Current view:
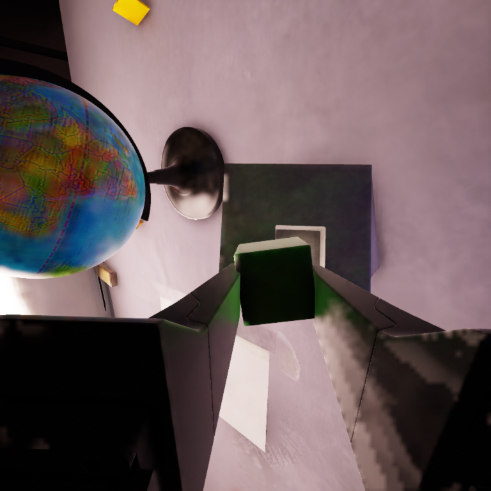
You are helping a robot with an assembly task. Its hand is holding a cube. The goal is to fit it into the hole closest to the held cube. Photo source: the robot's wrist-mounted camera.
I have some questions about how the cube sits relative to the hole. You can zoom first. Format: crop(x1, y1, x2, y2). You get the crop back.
crop(210, 180, 390, 360)
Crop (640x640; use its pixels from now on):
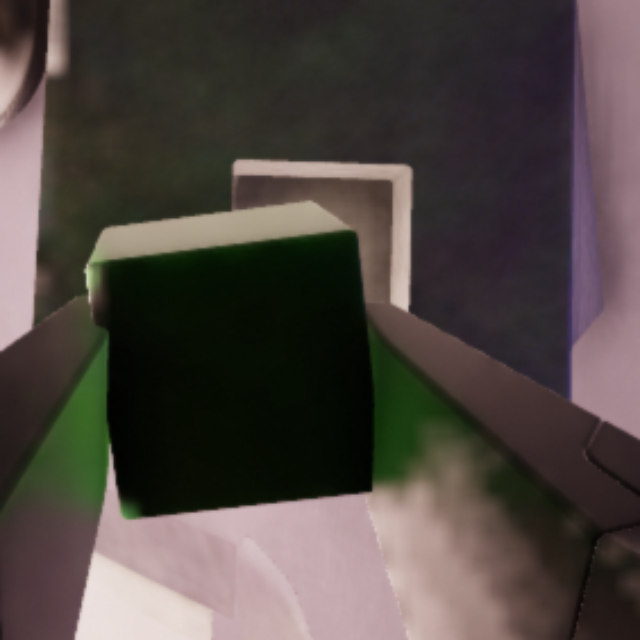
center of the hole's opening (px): (319, 250)
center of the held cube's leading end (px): (220, 318)
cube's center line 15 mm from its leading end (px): (228, 349)
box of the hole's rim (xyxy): [226, 159, 412, 344]

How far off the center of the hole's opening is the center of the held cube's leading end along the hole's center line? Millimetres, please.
Can't tell exactly when looking along the axis: probably 20 to 36 mm. A look from the side would help.
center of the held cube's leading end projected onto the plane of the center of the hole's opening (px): (220, 317)

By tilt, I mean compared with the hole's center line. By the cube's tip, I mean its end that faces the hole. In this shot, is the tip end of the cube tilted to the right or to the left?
It's tilted to the left.

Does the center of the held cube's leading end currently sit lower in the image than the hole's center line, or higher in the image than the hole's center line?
lower

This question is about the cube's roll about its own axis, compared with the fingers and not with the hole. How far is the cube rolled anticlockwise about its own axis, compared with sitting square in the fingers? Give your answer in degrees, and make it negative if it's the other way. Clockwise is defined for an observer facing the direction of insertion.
9

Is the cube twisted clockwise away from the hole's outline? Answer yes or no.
No

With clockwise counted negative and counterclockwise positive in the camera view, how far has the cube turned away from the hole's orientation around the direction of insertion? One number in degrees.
+10°

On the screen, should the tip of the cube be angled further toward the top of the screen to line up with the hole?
No

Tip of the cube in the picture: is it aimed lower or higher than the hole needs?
higher
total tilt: 13 degrees
